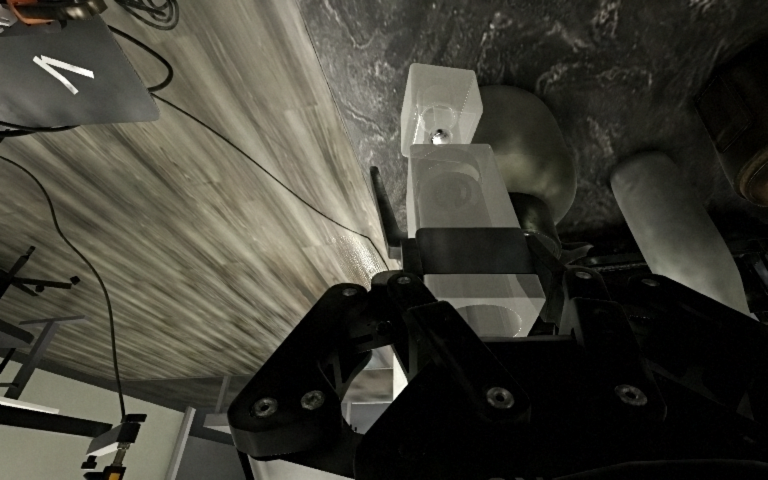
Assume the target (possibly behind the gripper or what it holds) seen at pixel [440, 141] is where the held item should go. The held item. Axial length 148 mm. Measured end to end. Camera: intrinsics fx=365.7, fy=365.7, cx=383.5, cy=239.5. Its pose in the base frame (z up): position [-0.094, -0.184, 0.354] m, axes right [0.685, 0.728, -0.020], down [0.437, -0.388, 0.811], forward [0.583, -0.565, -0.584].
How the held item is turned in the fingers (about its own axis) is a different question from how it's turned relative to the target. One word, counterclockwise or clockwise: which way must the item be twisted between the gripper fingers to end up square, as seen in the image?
counterclockwise
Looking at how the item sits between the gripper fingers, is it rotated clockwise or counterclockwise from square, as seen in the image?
Clockwise
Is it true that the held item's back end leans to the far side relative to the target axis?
No
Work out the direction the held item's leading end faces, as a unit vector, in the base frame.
[0.08, -0.10, -0.99]
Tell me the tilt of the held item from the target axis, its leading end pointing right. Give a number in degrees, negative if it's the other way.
-3
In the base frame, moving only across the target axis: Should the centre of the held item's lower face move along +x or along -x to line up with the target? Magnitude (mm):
0.1 mm -x
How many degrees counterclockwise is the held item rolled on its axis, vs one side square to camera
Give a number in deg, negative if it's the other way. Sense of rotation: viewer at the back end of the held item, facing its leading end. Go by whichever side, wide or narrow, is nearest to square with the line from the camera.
-15
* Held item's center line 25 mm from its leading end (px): (450, 203)
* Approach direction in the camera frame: [0.02, -0.81, 0.58]
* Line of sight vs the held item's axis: 38°
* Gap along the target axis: 33.5 mm
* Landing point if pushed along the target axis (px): (441, 140)
